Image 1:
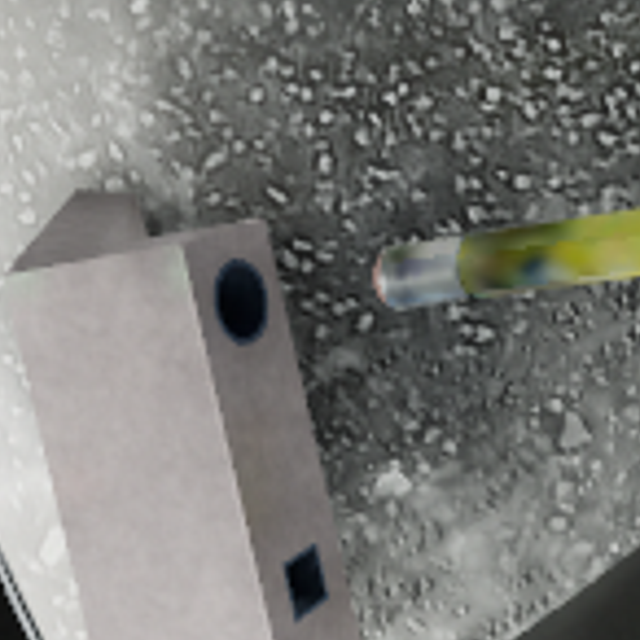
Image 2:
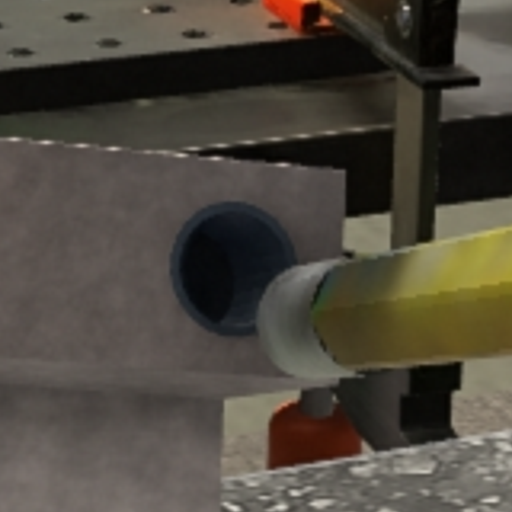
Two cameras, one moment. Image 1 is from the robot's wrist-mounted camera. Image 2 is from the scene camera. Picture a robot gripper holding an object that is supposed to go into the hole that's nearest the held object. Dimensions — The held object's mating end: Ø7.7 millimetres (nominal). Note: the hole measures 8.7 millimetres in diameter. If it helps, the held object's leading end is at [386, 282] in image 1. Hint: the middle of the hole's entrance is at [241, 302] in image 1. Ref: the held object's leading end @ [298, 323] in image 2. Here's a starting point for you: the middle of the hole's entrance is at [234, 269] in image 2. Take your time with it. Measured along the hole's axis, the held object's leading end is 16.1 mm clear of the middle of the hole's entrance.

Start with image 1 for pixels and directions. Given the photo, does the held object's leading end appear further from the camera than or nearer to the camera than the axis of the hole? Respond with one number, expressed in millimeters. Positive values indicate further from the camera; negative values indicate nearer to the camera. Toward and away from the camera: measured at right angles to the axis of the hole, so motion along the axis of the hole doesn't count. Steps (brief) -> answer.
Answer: Image 1: leading end at [386, 282], hole at [241, 302]
Image 2: leading end at [298, 323], hole at [234, 269]
Let g be the gap along the axis, d the offset away from image 1's camera, and s the offset downward in image 1
s ≈ 0.5 mm
In image 1 it looks 16.2 mm out along the axis: 0.8 g + 0.6 d = 16.2
In image 2 it looks 4.7 mm across the axis (down is positive): 0.9 d - 0.43 s = 4.7
Solving: g = 16.2 mm, d = 5.5 mm
=> +5.5

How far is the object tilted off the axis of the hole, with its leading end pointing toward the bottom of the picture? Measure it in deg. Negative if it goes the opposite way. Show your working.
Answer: Leading end at [386, 282]
20 mm back along its center line: [539, 260]
If it were straight, that would be at [537, 256]
The difference has a component of 4.2 px toward the bottom of the picture
At about 8.72 px/mm, that's 4.2 / 8.72 = 0.5 mm
Its rear end leans asin(0.5 / 20) = 1° that way, so its leading end points toward the top of the picture
=> -1

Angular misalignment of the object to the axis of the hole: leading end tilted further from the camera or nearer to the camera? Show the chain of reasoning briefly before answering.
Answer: If it were straight, the object would be seen about 58° from end-on
It's seen about 60° from end-on
Its rear end leans 60 - 58 = 2° further from the camera, so its leading end points nearer to the camera
=> nearer
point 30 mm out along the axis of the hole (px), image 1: [466, 263]
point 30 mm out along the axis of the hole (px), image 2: [402, 225]
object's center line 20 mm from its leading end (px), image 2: [414, 306]
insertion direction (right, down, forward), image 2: [-0.26, 0.12, 0.96]
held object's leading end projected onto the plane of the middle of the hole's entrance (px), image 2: [215, 339]
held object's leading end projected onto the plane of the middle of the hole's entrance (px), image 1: [270, 301]

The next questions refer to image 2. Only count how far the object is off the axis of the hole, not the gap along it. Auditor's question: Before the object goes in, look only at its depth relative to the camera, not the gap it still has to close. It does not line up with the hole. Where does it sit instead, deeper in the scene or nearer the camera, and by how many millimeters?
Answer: Nearer the camera, 2.7 mm

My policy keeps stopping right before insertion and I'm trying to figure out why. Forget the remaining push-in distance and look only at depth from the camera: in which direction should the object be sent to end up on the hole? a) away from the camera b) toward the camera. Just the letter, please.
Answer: a

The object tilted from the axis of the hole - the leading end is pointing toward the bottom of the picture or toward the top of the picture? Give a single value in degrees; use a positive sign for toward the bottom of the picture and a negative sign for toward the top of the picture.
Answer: -1

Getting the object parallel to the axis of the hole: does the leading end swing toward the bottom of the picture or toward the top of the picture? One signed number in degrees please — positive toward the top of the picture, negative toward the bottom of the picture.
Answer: -1
